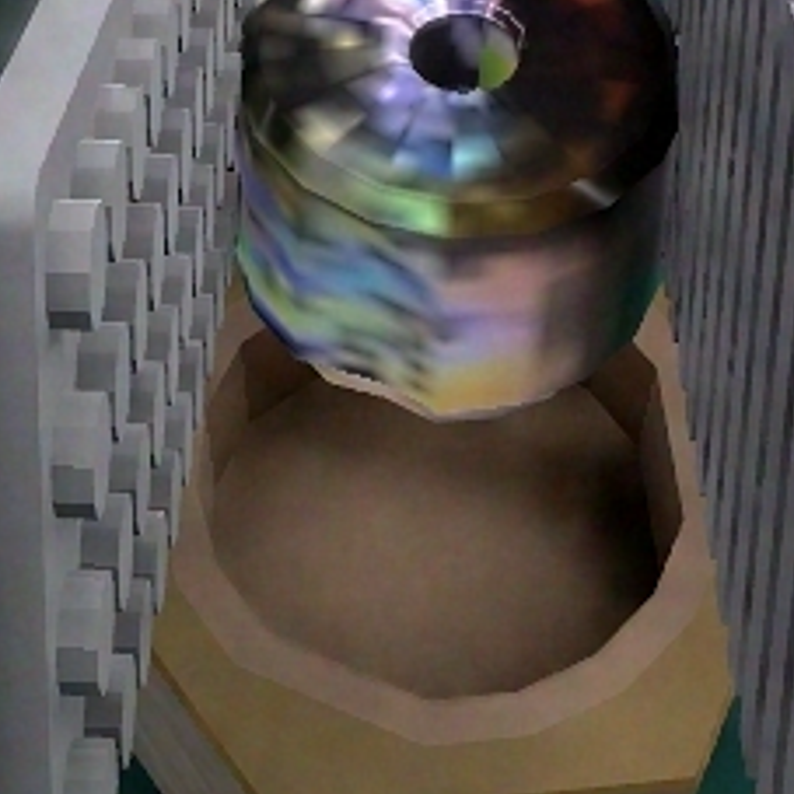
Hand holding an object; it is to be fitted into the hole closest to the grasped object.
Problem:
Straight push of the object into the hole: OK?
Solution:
Not yet. Swing the object's back end 11° to the near side, pivoting on its bottom. Then guide it straight in.
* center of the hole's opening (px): x=441, y=464
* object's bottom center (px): x=442, y=306
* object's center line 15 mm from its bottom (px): x=461, y=79
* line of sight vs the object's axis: 39°
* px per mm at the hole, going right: 19.4
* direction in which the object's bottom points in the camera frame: [-0.02, 0.65, 0.76]
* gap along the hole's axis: 0.016 m
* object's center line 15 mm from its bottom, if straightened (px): x=453, y=136
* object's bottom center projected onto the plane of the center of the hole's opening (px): x=433, y=452
